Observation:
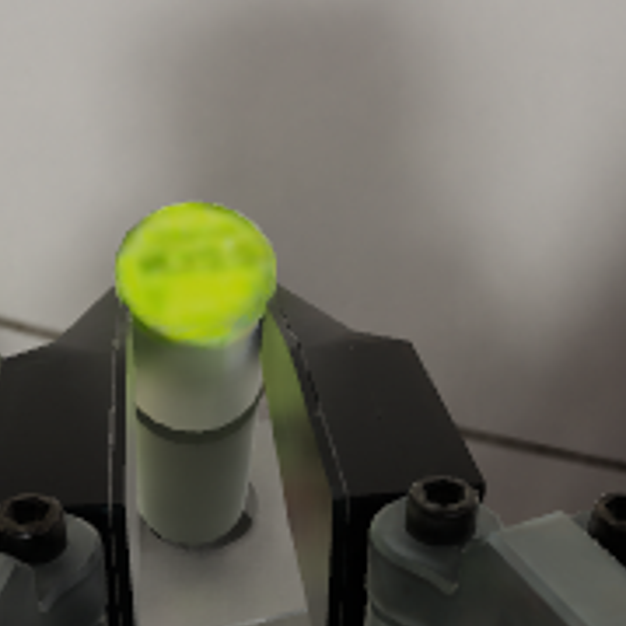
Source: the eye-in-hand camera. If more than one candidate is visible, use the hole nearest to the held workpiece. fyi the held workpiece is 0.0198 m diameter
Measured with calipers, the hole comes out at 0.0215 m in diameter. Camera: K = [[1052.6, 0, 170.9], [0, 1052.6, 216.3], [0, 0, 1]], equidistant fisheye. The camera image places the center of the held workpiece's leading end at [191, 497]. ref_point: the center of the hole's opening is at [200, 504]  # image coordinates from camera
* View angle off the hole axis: 37°
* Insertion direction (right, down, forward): [0.04, 0.80, 0.60]
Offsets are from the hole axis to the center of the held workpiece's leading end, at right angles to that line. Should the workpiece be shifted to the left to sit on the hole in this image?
No
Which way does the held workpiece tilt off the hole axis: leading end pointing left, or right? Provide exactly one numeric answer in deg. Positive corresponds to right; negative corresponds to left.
-1
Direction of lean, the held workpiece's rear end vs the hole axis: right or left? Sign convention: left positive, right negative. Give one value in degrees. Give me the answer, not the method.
-1
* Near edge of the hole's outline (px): [202, 551]
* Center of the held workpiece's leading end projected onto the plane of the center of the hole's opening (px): [192, 509]
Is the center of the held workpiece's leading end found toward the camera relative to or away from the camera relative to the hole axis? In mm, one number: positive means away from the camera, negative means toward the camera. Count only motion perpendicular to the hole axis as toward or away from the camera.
-1
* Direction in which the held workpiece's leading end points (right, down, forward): [0.01, 0.59, 0.81]
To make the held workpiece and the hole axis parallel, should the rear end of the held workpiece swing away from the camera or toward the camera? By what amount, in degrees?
Away, 17°
